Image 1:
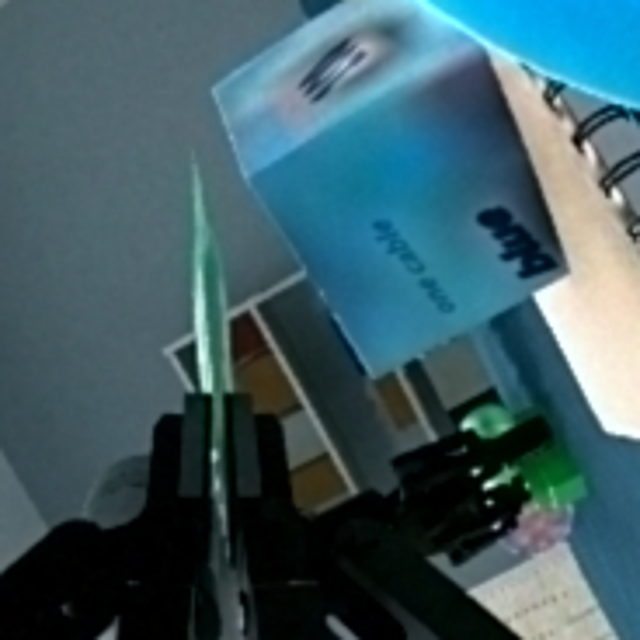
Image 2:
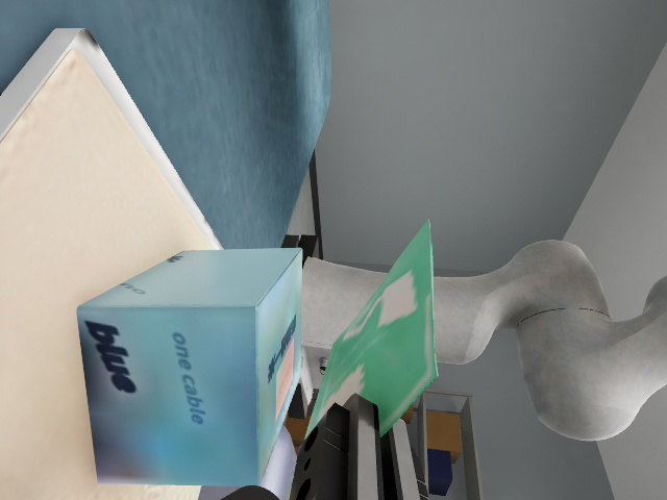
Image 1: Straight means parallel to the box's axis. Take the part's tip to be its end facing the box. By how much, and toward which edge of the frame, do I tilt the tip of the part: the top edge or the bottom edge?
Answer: 25.0° toward the top edge
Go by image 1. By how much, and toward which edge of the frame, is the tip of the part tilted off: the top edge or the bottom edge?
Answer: 25.0° toward the bottom edge
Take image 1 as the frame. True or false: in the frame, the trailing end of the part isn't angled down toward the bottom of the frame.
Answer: True
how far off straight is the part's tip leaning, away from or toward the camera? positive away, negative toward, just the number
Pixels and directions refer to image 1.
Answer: +13.1°
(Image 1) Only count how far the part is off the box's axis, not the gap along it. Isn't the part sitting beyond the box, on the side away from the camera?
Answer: No
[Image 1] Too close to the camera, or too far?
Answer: Too close.
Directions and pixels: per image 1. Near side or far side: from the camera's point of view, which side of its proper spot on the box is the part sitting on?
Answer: Near side
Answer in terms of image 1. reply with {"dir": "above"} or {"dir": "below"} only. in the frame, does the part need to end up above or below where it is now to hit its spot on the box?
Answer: {"dir": "above"}
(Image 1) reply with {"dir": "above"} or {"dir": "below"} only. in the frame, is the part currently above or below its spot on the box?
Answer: {"dir": "below"}
